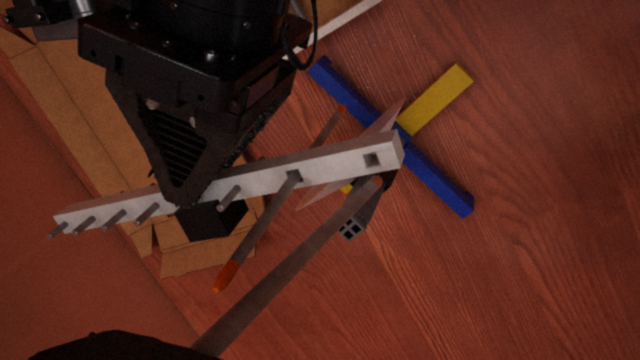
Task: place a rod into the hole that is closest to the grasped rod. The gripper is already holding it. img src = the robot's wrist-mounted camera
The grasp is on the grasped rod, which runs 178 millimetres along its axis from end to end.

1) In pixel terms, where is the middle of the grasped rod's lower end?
(379, 179)

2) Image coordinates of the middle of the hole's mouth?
(371, 160)

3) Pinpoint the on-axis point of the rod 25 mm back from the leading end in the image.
(364, 193)

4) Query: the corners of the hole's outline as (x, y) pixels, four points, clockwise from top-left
(362, 155), (375, 152), (379, 165), (366, 167)

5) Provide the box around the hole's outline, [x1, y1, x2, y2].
[362, 152, 379, 167]

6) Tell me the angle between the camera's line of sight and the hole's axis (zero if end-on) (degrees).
28.1

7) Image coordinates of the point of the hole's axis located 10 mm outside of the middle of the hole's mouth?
(366, 170)

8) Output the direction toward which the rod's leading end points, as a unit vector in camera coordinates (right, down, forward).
[0.35, -0.24, 0.91]

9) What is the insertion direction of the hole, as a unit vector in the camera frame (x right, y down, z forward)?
[0.29, -0.46, 0.84]

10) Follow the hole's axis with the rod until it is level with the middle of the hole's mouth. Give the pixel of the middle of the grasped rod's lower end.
(380, 176)

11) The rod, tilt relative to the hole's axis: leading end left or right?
Right

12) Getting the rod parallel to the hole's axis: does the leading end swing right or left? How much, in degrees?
7.9° left

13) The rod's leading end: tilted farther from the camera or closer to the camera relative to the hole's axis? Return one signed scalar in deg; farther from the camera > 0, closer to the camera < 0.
11.6

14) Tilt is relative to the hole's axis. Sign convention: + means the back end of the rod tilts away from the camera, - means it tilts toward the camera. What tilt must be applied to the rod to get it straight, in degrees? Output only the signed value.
+11.6

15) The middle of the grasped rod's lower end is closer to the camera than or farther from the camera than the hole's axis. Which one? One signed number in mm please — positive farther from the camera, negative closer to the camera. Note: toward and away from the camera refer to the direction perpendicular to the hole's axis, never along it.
6.0

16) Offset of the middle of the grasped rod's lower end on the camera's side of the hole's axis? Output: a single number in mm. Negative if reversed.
-6.0
